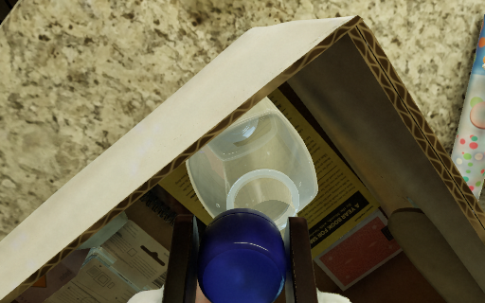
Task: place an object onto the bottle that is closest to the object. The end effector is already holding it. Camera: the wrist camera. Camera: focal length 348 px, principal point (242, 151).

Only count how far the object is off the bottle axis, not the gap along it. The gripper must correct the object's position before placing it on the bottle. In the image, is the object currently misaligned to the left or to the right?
To the left

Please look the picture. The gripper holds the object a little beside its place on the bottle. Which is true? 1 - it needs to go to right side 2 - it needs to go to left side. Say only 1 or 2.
1

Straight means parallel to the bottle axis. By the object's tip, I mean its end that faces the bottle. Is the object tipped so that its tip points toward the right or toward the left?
Its tip points toward the right.

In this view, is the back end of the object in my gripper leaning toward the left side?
Yes
